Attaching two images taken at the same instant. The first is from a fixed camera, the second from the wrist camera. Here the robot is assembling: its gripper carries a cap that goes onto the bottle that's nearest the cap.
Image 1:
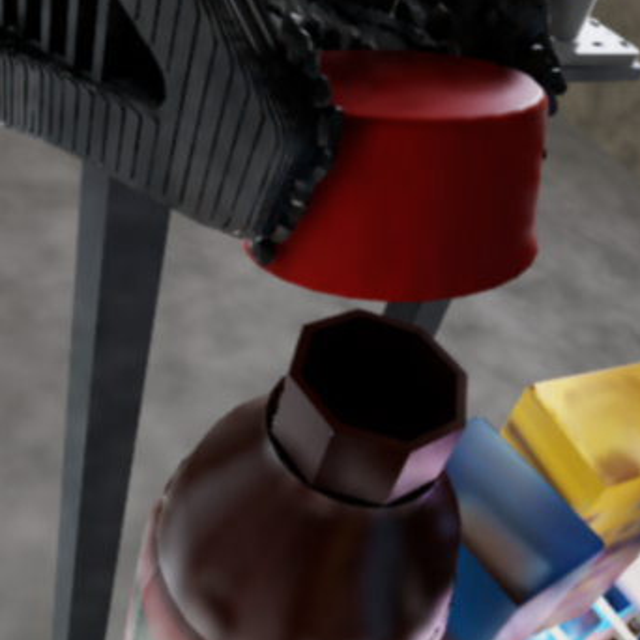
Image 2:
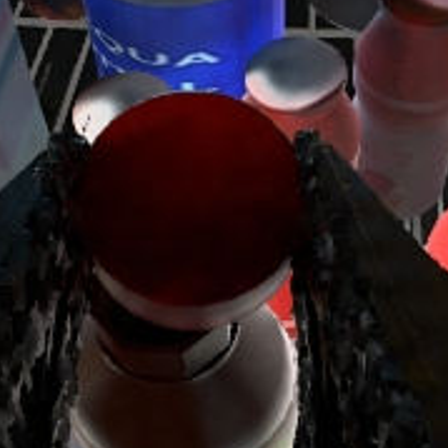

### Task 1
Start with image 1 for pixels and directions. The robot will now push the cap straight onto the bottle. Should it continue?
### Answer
Not yet. Tilt the cap's rear end 17° right and 8° closer to the camera, pivoting on its lower end. Shift the cap 5.7 mm right and 5.1 mm farther from the camera. Then guide it straight on.
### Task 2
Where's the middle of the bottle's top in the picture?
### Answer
(384,375)
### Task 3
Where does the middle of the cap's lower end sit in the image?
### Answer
(389,231)
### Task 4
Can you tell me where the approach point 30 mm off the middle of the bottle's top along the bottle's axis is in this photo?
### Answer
(467,184)
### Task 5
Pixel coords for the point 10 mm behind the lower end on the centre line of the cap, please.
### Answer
(393,139)
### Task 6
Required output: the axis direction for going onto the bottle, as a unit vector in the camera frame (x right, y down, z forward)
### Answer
[-0.30, 0.73, 0.61]
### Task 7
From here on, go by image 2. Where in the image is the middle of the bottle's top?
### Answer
(159,290)
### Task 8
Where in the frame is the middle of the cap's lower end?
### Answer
(193,223)
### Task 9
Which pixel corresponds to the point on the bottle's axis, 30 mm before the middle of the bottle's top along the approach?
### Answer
(136,190)
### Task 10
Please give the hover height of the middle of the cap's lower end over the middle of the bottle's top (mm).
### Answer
24.1
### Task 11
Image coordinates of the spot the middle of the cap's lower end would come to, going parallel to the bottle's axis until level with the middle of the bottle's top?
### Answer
(203,299)
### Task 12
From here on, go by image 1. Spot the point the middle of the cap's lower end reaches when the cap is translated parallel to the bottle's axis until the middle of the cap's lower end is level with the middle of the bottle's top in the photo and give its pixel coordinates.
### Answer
(331,384)
